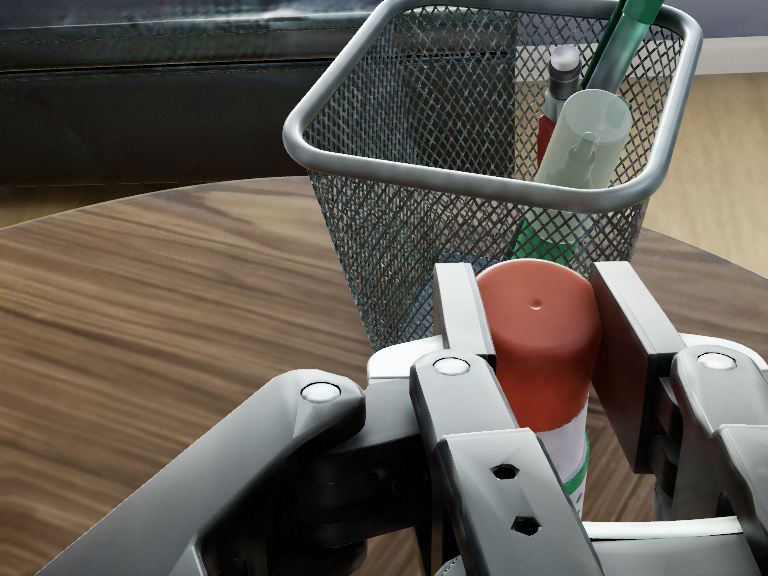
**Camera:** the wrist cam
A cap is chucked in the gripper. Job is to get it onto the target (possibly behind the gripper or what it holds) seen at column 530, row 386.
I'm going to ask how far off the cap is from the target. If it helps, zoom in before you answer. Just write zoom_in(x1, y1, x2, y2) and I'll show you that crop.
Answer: zoom_in(380, 230, 620, 470)
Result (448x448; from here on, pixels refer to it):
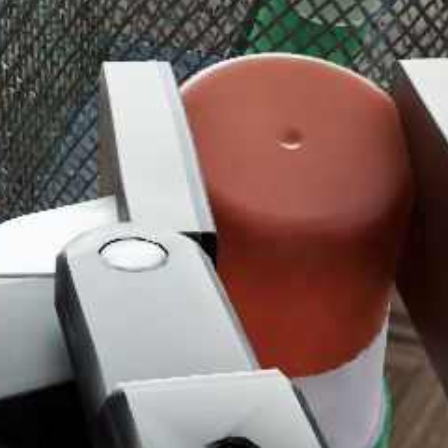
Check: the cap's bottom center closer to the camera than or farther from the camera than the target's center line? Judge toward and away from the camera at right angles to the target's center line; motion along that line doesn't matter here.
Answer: Closer
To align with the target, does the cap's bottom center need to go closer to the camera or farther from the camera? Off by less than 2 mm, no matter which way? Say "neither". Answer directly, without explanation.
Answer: Farther
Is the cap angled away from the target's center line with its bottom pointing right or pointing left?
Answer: Left
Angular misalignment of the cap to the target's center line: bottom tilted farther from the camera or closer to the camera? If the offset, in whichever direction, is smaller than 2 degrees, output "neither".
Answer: neither
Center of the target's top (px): (280, 291)
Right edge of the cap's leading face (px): (389, 292)
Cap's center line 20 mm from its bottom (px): (288, 148)
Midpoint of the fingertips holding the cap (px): (276, 150)
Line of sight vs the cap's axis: 40 degrees
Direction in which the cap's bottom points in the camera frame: [-0.01, 0.70, 0.71]
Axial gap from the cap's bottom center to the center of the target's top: 5 mm
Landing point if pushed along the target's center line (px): (262, 309)
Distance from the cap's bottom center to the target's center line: 3 mm
